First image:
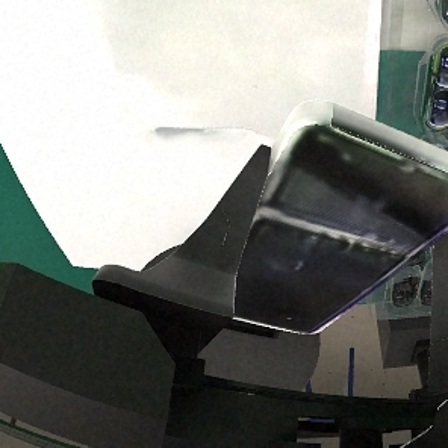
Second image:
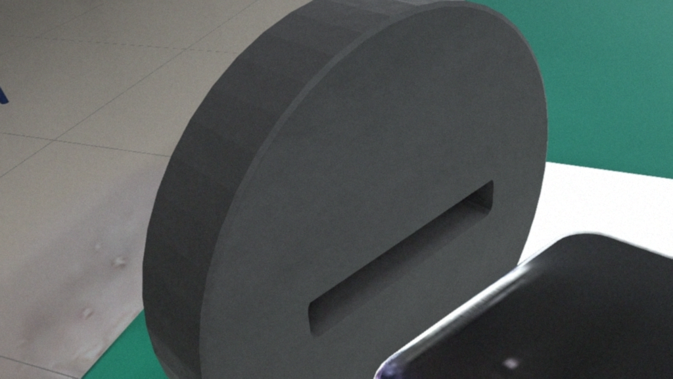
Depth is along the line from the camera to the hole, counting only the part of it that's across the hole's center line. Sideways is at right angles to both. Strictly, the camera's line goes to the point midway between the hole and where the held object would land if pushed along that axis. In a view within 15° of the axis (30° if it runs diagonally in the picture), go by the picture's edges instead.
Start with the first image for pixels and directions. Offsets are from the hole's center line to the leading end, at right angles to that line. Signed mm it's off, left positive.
-18 mm
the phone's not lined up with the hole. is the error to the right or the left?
to the right
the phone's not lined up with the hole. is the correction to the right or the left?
to the left
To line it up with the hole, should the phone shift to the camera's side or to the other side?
the other side
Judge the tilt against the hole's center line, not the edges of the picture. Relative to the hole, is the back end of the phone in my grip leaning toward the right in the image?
Yes
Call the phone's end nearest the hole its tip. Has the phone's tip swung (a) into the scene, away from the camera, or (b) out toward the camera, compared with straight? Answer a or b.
a
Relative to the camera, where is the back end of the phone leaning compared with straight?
Toward the camera
